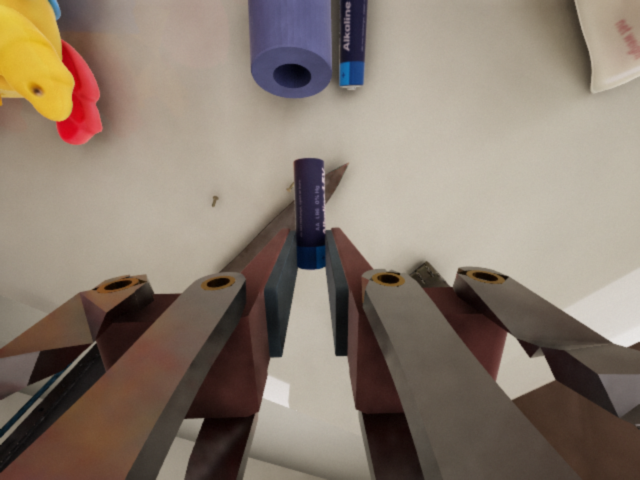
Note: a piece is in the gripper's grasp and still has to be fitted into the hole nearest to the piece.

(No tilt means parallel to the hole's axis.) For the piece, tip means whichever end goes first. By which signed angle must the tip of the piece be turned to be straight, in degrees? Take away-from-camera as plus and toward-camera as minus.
+4.3°
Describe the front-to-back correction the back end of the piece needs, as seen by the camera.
Leaning toward the camera
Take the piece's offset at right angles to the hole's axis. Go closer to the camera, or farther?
Closer.
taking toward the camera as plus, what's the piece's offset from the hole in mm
-1 mm
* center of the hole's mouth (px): (292, 76)
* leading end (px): (308, 160)
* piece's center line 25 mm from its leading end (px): (310, 216)
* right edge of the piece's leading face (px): (324, 160)
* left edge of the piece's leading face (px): (293, 161)
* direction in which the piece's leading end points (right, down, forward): [-0.02, -0.99, -0.13]
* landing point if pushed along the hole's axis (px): (306, 79)
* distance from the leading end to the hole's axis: 6 mm
